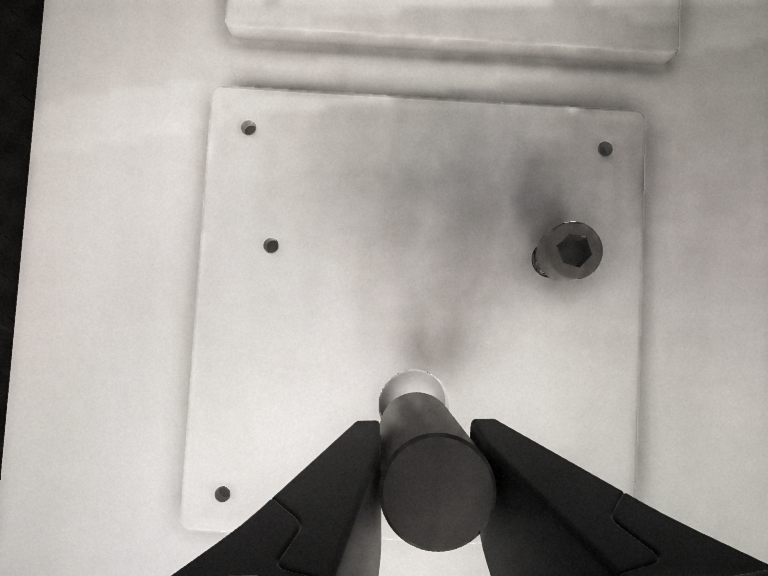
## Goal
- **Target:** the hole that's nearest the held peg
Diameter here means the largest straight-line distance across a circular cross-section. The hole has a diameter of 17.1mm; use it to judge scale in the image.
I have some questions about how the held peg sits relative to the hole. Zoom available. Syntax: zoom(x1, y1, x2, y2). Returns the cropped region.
zoom(330, 320, 510, 500)
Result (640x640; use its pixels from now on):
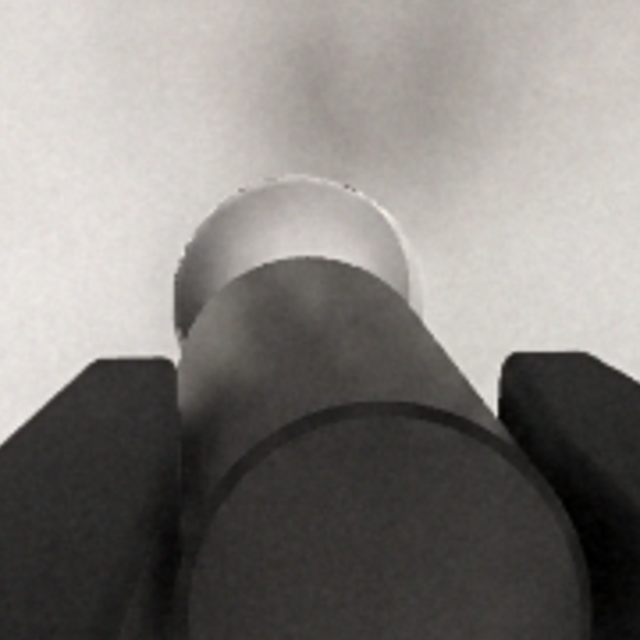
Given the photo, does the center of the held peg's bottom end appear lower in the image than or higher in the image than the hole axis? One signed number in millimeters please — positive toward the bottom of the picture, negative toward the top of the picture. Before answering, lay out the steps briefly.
Leading end at (307, 388), hole at (298, 302)
Gap along the axis ≈ 16.9 mm
Pushed straight in, it lands at (289, 346)
Its miss has a component of 43.8 px toward the bottom of the picture
Scale that way ≈ 14.66 px/mm
Offset = 43.8 / 14.66 = 3.0 mm
Answer: 3.0
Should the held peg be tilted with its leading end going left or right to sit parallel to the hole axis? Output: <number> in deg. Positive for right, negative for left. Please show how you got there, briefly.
Leading end at (307, 388)
30 mm back along its center line: (345, 500)
If it were straight, that would be at (354, 496)
The difference has a component of 8.6 px left
At about 21.13 px/mm, that's 8.6 / 21.13 = 0.4 mm
Its rear end leans asin(0.4 / 30) = 1° that way, so its leading end points right
Answer: -1
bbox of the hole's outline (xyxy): [176, 178, 423, 427]
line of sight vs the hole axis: 8°
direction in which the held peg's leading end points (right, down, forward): [-0.01, 0.06, 1.00]
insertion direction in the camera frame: [-0.02, 0.06, 1.00]
